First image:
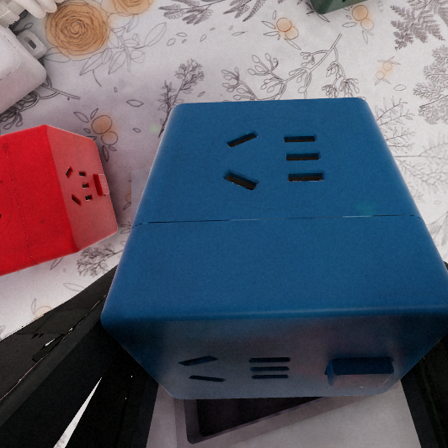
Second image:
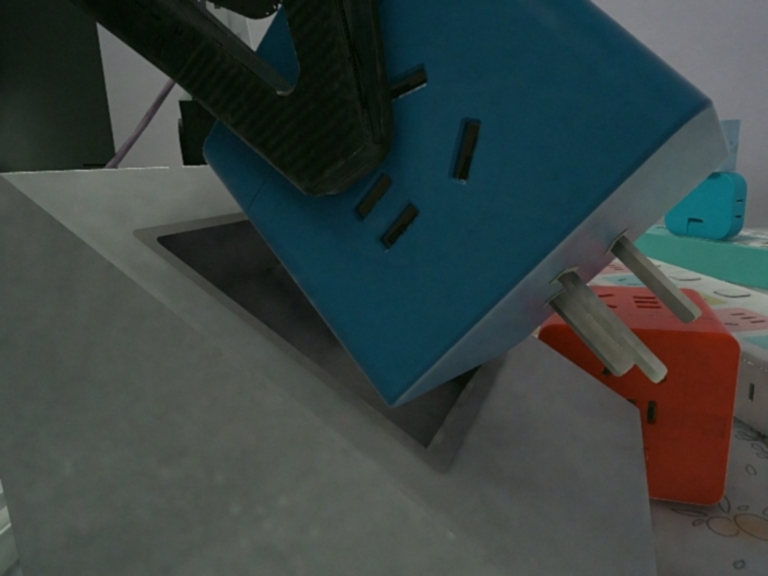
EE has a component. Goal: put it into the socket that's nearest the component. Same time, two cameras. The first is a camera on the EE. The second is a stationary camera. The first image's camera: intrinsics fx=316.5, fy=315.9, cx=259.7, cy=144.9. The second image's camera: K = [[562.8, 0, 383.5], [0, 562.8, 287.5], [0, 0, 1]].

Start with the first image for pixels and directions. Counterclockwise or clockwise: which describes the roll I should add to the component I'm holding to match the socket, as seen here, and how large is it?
Counterclockwise, 13.4°.

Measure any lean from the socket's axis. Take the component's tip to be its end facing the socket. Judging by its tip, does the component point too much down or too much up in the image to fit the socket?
down

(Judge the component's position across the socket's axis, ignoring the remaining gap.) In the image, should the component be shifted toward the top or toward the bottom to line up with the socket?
Toward the bottom

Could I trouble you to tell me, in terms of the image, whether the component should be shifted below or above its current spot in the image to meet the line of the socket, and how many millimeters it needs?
Below, 1 mm

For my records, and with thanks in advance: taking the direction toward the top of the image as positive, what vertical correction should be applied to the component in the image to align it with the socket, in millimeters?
-1 mm

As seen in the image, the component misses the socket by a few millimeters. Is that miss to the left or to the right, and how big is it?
To the right, 3 mm

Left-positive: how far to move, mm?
3 mm

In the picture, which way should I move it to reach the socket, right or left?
left
